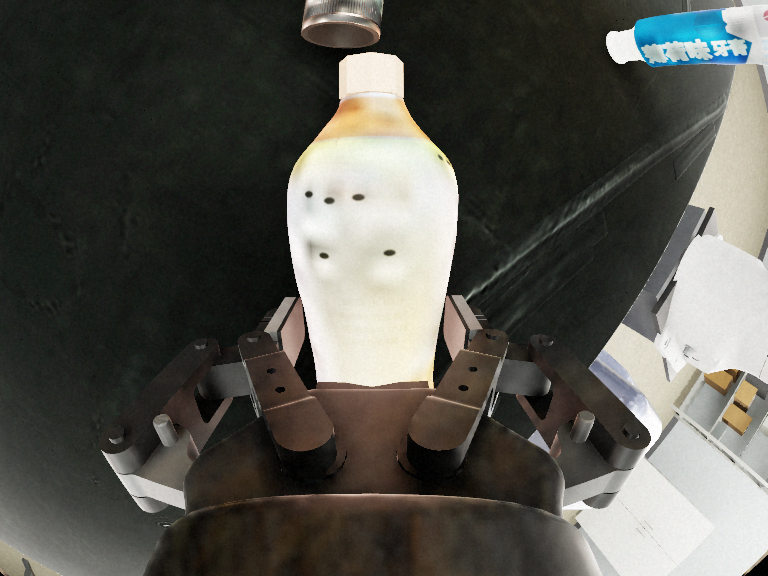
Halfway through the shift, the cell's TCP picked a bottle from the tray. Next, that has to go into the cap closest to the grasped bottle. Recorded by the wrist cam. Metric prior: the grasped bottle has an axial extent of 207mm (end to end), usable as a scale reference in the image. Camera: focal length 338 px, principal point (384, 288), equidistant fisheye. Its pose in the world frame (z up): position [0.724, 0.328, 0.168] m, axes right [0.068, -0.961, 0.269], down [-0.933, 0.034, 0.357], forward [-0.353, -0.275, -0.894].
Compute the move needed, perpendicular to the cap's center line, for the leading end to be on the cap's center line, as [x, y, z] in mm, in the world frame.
[0.2, 13.0, -1.0]
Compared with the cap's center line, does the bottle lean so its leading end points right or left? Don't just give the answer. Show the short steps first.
Leading end at (371, 62)
50 mm back along its center line: (371, 182)
If it were straight, that would be at (360, 182)
The difference has a component of 10.7 px right
At about 2.51 px/mm, that's 10.7 / 2.51 = 4.3 mm
Its back end leans asin(4.3 / 50) = 5° that way, so its leading end points left
Final answer: Left
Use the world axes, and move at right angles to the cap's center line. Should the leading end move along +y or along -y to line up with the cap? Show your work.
Move right ≈ -13.0 mm, along [-0.01, -0.99, 0.16]
Move farther from the camera ≈ -1.2 mm, along [0.01, -0.16, -0.99]
y: -13.0 × -0.99 + -1.2 × -0.16 = 13.1 mm
Final answer: +y
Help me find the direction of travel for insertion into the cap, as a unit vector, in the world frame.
[1.00, -0.01, 0.01]
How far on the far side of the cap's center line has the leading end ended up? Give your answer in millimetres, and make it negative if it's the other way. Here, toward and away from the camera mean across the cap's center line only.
+1.2
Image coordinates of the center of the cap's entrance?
(340, 35)
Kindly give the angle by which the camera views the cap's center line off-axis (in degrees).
69
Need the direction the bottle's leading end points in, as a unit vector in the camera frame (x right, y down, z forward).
[0.00, -0.94, -0.35]
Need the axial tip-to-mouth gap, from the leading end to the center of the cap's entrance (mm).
10.4
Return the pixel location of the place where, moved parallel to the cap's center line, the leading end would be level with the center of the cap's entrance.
(373, 39)
